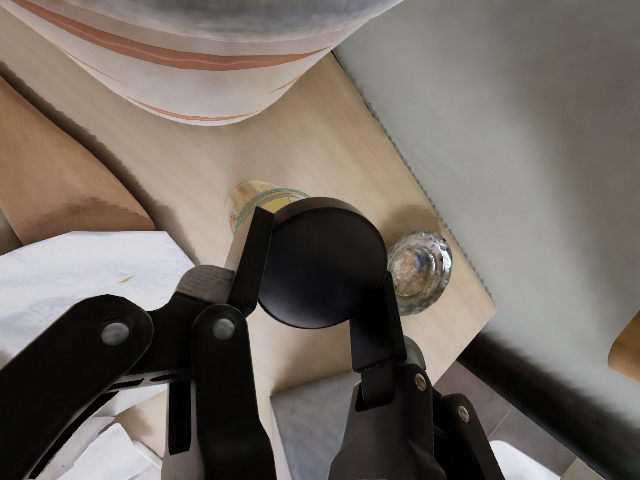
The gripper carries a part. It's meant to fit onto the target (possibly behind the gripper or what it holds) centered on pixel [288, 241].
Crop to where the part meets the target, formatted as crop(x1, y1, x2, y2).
crop(180, 140, 410, 370)
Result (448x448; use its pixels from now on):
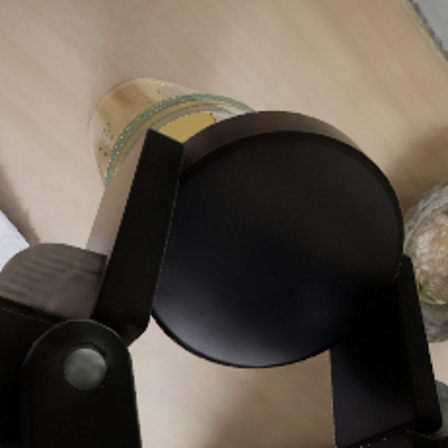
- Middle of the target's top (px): (212, 198)
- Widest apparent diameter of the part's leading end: 251 px
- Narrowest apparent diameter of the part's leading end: 216 px
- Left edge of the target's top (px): (113, 208)
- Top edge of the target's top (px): (209, 102)
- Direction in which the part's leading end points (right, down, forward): [-0.22, -0.41, 0.89]
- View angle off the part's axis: 30.8°
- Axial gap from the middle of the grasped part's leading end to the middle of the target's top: 25 mm
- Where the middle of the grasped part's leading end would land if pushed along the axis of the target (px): (228, 199)
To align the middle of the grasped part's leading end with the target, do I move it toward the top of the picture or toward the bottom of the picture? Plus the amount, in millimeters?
Up, 1 mm
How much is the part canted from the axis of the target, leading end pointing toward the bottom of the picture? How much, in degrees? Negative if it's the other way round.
-8.6
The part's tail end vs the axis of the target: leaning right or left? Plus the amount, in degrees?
Left, 8.8°
